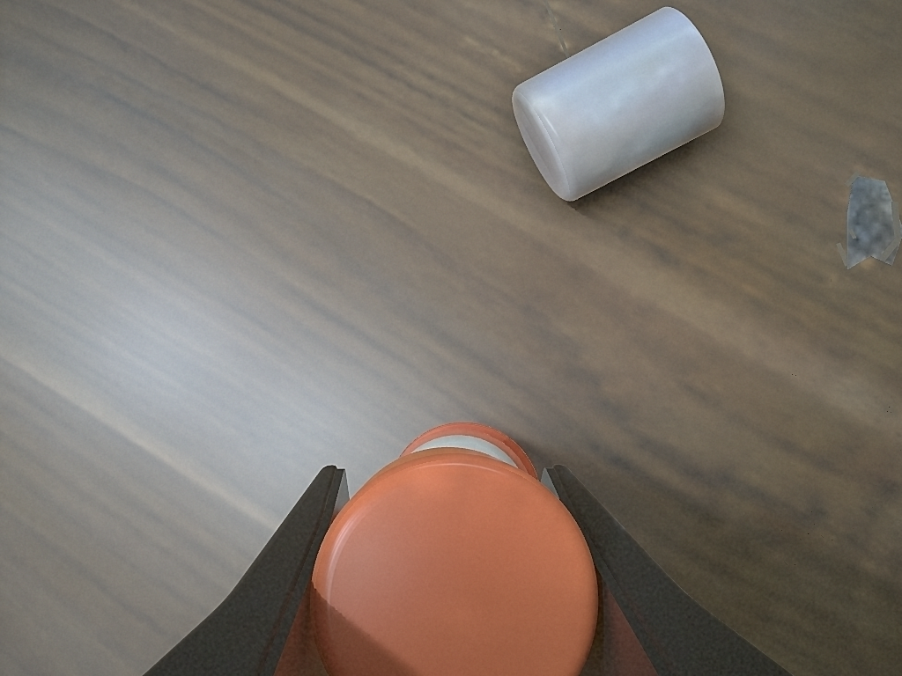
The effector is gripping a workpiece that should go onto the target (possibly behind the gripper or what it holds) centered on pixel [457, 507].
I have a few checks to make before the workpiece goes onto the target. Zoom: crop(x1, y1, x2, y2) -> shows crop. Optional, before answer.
crop(220, 236, 660, 676)
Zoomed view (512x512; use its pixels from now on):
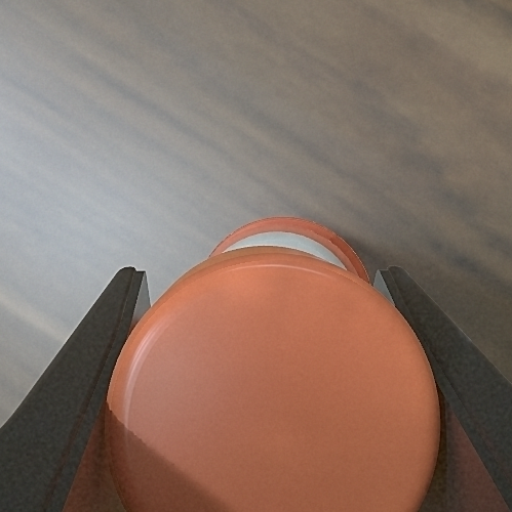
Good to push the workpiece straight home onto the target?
Not yet. Swing the workpiece's back end 6 degrees left, pivoting on its leading end. Move the workpiece 3.9 mm up in the image. Then guide it straight on.
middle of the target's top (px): (276, 316)
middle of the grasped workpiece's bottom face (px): (265, 378)
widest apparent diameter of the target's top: 172 px
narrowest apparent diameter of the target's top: 166 px
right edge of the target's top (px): (361, 316)
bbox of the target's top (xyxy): [193, 232, 360, 402]
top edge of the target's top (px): (276, 231)
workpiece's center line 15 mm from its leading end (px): (270, 404)
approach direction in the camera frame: [0.07, 0.12, 0.99]
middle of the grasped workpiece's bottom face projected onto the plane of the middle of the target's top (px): (281, 346)
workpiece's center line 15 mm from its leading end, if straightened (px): (252, 402)
